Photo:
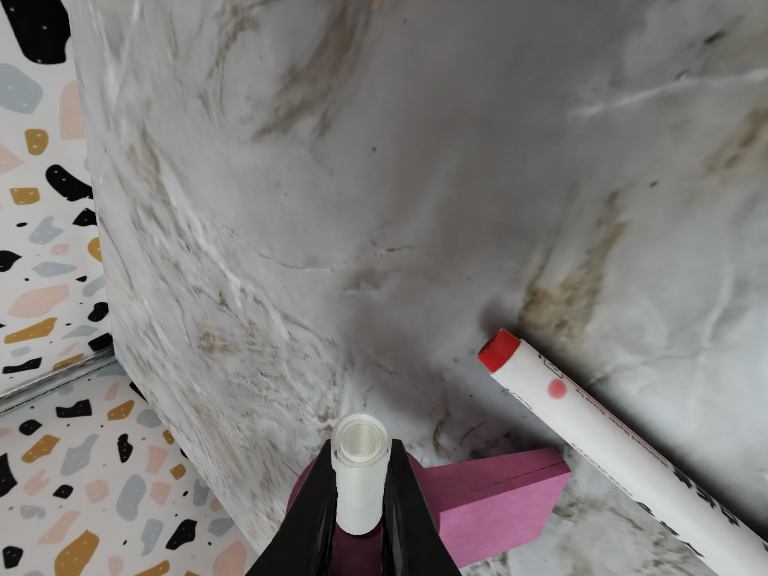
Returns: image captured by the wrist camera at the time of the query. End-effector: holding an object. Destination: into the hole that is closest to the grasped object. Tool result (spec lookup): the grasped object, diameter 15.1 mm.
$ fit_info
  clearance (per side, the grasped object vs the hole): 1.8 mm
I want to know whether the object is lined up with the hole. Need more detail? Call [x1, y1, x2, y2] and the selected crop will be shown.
[240, 326, 490, 576]
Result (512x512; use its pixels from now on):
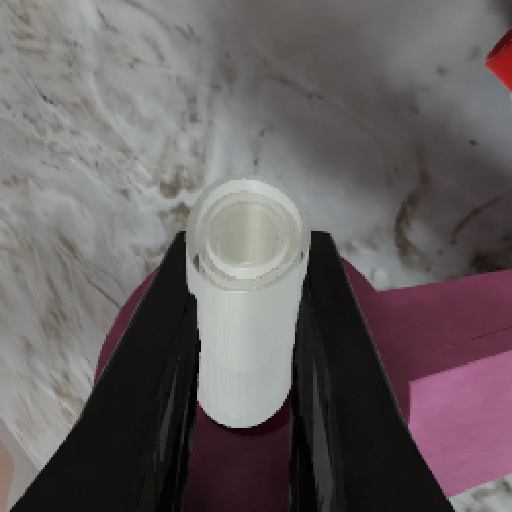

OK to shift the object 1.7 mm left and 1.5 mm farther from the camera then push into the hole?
Not yet. That move goes the wrong way. Swing the object's tail end 6 degrees farther from the camera, pivoting on its leading end. Shift the object 1.7 mm right and 1.5 mm farther from the camera. Then push it straight in.
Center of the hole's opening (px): (253, 364)
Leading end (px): (242, 367)
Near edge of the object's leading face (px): (242, 428)
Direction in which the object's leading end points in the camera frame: [-0.06, 0.83, 0.55]
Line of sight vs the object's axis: 22 degrees
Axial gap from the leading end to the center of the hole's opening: 2.3 mm
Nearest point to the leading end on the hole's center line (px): (253, 356)
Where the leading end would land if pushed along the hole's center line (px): (242, 376)
